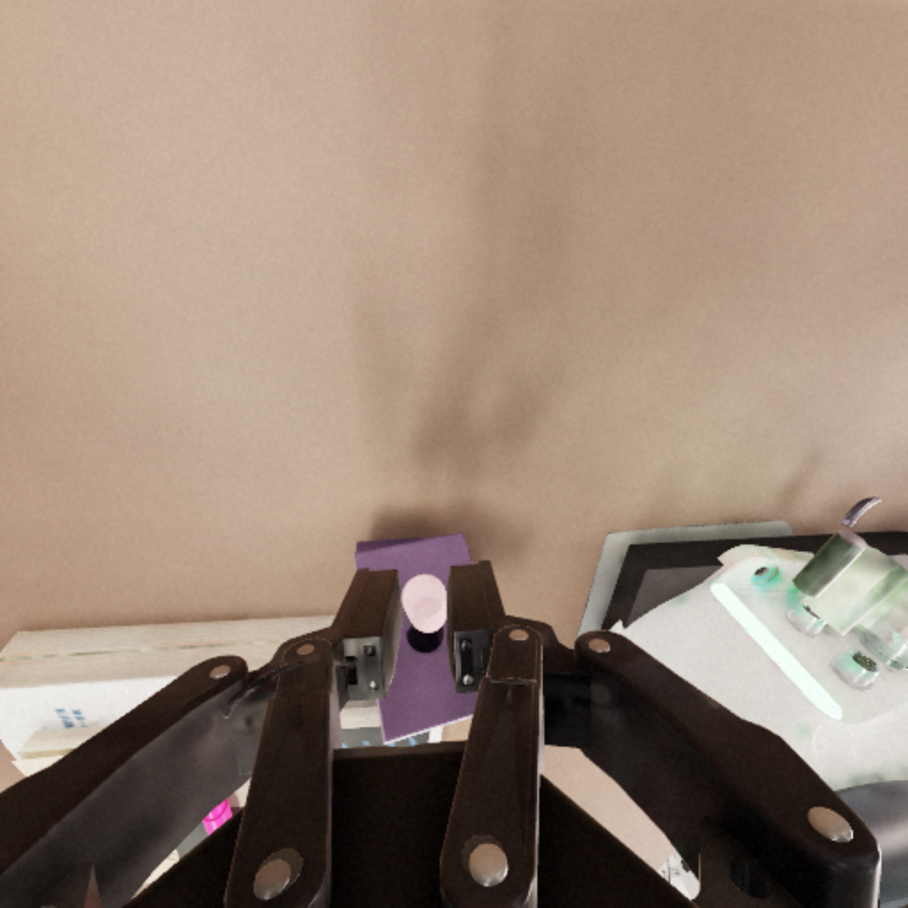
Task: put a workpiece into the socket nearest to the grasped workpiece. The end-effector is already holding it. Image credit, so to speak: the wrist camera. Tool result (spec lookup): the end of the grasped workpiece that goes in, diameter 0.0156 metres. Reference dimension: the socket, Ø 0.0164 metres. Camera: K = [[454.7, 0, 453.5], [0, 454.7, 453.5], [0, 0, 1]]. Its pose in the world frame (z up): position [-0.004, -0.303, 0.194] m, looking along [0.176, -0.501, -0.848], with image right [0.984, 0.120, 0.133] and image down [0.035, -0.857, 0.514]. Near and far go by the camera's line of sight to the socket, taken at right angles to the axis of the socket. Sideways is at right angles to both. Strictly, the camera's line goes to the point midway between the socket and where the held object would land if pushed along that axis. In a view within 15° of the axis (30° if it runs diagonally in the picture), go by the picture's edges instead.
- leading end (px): [428, 612]
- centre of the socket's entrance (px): [425, 633]
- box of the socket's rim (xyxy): [406, 614, 443, 652]
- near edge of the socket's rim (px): [417, 651]
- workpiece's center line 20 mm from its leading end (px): [425, 603]
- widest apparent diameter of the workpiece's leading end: 40 px
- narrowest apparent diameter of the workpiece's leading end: 37 px
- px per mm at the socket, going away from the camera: 2.4
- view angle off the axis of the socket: 15°
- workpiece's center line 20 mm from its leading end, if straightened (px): [434, 596]
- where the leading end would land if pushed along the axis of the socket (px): [423, 625]
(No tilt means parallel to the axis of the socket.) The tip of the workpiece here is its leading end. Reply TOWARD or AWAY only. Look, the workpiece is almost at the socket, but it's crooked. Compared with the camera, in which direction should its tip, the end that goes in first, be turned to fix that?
TOWARD
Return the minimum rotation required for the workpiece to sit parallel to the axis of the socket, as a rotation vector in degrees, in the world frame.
[-6, 4, -9]
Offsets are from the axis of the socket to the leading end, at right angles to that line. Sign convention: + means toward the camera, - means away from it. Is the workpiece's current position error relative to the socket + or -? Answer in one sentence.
The error is -.
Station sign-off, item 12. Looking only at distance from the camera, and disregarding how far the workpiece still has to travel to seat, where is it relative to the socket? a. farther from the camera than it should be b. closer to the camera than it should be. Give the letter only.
a
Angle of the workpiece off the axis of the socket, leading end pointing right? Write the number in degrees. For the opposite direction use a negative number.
6
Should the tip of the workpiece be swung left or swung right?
It should be swung left.
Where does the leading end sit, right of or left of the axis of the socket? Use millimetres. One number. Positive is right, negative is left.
-2.1
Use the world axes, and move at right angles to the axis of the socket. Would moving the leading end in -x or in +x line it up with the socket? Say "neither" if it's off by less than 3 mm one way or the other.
neither
